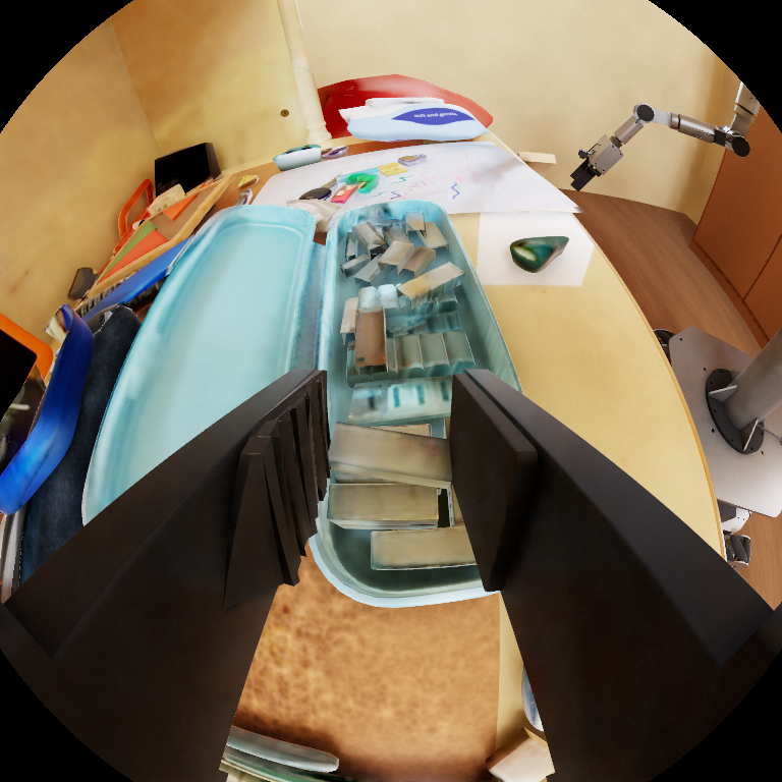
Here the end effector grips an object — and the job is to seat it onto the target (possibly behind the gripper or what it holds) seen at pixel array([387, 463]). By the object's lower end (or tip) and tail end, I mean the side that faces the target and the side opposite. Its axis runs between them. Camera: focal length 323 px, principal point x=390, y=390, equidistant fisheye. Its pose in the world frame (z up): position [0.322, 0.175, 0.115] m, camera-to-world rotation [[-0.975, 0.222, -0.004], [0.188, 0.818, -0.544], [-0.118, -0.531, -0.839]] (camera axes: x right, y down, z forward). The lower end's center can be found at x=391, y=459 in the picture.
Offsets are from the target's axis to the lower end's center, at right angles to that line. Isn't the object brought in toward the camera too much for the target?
Yes
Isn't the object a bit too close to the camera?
Yes
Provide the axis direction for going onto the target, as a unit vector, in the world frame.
[0.00, 0.00, -1.00]
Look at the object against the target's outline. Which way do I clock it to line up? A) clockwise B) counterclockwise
B
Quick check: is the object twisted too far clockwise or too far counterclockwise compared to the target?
clockwise
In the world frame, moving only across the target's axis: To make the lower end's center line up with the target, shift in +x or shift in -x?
+x
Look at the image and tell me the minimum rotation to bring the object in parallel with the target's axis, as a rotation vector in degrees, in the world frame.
[0, 7, 0]
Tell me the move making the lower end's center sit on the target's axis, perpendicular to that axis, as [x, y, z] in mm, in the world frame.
[1.8, -2.1, 0.0]
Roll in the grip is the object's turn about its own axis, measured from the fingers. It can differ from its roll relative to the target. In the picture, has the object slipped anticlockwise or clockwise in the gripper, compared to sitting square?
clockwise
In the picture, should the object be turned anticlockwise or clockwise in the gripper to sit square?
anticlockwise
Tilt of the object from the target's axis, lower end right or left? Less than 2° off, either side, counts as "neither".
Left
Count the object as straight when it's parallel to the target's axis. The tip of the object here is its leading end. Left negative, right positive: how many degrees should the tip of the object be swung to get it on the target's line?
7.0°
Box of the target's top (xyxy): [333, 444, 443, 482]
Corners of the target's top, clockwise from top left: x=336, y=447, x=441, y=444, x=443, y=480, x=333, y=482
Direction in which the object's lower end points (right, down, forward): [0.00, 0.56, 0.83]
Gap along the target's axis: 8 mm
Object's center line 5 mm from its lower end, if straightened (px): x=389, y=453
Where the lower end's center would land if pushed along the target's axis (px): x=394, y=468
